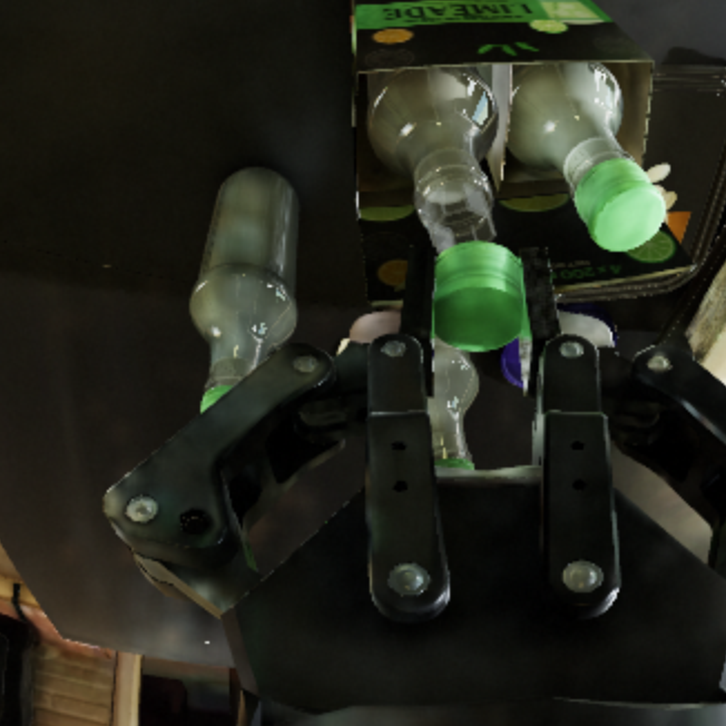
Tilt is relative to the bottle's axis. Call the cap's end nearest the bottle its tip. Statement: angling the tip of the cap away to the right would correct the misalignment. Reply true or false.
false
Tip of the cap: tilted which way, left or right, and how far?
9.2° to the right
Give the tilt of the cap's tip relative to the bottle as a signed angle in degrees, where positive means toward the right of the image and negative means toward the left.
+9.2°
